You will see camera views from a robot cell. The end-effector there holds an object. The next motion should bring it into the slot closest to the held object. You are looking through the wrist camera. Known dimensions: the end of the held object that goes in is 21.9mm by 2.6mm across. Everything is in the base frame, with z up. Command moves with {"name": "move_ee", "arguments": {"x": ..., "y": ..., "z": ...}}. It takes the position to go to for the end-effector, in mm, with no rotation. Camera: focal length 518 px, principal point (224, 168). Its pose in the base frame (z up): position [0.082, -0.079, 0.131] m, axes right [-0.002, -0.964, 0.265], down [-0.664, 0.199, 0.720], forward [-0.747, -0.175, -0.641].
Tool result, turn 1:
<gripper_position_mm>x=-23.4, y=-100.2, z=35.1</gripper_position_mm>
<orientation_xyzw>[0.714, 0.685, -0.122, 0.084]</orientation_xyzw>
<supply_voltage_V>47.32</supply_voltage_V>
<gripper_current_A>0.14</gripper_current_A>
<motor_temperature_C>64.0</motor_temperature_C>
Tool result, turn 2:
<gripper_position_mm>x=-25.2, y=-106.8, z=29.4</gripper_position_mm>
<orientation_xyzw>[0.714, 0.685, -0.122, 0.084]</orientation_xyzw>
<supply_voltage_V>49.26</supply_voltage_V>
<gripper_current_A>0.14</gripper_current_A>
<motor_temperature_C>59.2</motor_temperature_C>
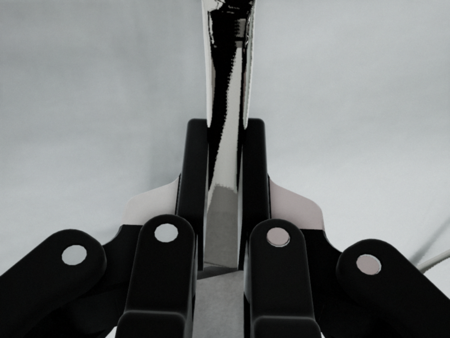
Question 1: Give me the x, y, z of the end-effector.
x=-25.2, y=-106.8, z=29.4
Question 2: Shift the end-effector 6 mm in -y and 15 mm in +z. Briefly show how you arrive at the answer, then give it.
Now at x=-25.2, y=-106.8, z=29.4
Move by x=0.0, y=-6.0, z=15.0
x: -25.2 + 0.0 = -25.2
y: -106.8 - 6.0 = -112.8
z: 29.4 + 15.0 = 44.4
Final answer: {"name": "move_ee", "arguments": {"x": -25.2, "y": -112.8, "z": 44.4}}
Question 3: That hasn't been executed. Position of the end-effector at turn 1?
x=-23.4, y=-100.2, z=35.1
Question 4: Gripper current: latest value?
0.14 A
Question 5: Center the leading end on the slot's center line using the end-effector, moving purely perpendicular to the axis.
{"name": "move_ee", "arguments": {"x": -25.0, "y": -108.8, "z": 30.5}}
